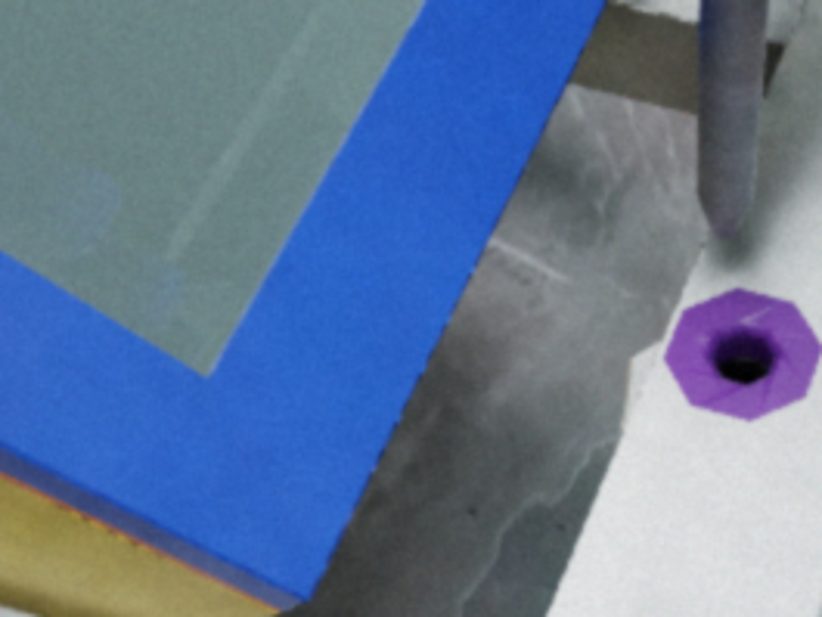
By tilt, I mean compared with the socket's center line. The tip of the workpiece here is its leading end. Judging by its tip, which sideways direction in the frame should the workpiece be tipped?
Right
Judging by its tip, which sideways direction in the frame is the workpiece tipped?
Left
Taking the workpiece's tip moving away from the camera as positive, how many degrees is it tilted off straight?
-4°
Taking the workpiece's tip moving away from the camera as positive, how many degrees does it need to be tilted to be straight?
4°
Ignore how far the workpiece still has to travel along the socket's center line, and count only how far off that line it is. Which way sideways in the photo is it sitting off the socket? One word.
left
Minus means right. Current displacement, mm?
1.9 mm
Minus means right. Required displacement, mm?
-1.9 mm
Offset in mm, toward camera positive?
-9.6 mm
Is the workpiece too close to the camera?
No.
